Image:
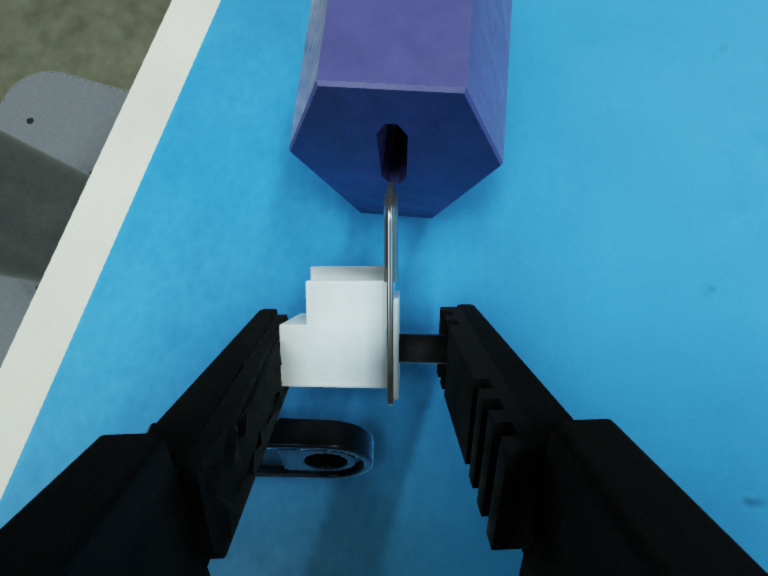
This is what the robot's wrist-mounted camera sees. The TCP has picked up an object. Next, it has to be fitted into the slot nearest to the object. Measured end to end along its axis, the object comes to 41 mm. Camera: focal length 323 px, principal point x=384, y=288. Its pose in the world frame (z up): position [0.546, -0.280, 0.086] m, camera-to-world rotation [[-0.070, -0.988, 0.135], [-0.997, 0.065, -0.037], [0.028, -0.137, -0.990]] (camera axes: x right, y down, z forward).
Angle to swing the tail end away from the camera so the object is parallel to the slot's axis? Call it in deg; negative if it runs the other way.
-13
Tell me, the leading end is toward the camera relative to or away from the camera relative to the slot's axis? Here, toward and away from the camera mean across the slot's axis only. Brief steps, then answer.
Leading end at x=391, y=183, slot at x=393, y=158
Gap along the axis ≈ 3.8 mm
Pushed straight in, it lands at x=393, y=165
Its miss has a component of 6.6 px away from the camera
Scale that way ≈ 2.76 px/mm
Offset = 6.6 / 2.76 = 2.4 mm
Answer: away
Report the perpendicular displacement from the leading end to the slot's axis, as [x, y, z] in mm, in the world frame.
[0.0, 0.2, 2.4]
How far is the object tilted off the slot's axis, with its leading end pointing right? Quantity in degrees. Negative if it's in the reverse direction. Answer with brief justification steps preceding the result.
Leading end at x=391, y=183
30 mm back along its center line: x=391, y=336
If it were straight, that would be at x=374, y=340
The difference has a component of 17.4 px right
At about 5.25 px/mm, that's 17.4 / 5.25 = 3.3 mm
Its tail end leans asin(3.3 / 30) = 6° that way, so its leading end points left
Answer: -6
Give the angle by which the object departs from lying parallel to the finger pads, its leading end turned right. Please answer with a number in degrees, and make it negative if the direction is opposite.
+1
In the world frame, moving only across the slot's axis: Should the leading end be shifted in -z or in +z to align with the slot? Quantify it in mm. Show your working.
Move right ≈ -0.2 mm, along [-0.17, -0.99, 0.00]
Move away from the camera ≈ -2.4 mm, along [0.00, 0.00, -1.00]
z: -0.2 × 0.0 + -2.4 × -1.0 = 2.4 mm
Answer: +z, 2.4 mm
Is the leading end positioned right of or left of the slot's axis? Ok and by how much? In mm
right, 0.2 mm
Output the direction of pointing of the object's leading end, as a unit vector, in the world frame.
[0.97, -0.06, 0.22]
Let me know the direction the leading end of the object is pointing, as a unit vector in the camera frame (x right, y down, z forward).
[0.00, -1.00, -0.09]
